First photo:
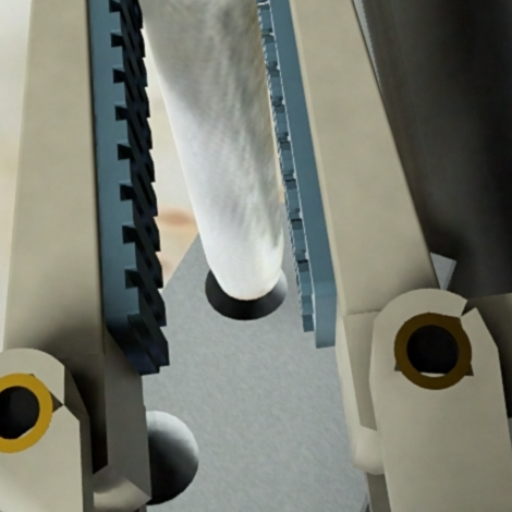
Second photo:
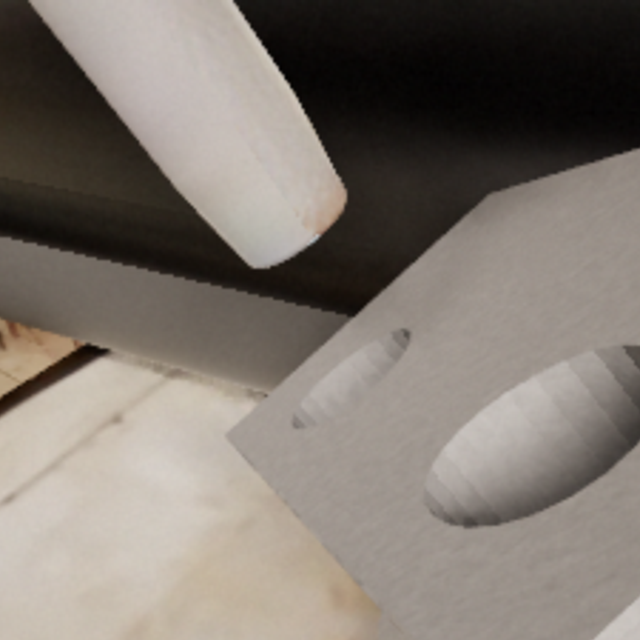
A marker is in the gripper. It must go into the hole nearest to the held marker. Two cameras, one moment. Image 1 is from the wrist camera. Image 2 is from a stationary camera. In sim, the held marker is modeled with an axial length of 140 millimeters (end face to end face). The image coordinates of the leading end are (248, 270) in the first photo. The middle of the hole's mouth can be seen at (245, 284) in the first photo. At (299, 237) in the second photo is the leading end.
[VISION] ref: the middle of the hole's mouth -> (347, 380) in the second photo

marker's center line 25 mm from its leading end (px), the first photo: (236, 207)
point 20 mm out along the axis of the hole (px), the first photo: (244, 224)
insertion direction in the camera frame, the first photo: [-0.01, 0.72, 0.70]
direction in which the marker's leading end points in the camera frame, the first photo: [0.07, 0.57, 0.82]
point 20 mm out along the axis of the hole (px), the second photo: (240, 253)
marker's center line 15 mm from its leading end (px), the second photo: (213, 120)
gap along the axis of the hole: 18 mm
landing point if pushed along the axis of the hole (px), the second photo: (400, 359)
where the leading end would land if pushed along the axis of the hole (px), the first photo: (248, 322)
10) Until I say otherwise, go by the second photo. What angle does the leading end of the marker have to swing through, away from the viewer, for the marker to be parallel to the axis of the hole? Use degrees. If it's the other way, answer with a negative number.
-12
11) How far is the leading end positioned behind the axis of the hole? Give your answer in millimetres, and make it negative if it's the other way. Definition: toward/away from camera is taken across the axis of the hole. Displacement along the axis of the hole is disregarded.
-7
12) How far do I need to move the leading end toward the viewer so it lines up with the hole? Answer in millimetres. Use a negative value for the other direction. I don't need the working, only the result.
-7
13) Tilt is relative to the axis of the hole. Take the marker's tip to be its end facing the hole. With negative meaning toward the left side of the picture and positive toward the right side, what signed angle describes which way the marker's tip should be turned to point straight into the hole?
+2°
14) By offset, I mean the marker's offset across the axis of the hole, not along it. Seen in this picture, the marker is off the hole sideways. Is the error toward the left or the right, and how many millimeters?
Toward the right, 6 mm
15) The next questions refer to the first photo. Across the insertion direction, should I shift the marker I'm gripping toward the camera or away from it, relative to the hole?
I should shift it away from the camera.
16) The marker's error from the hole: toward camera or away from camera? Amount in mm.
Toward camera, 10 mm.
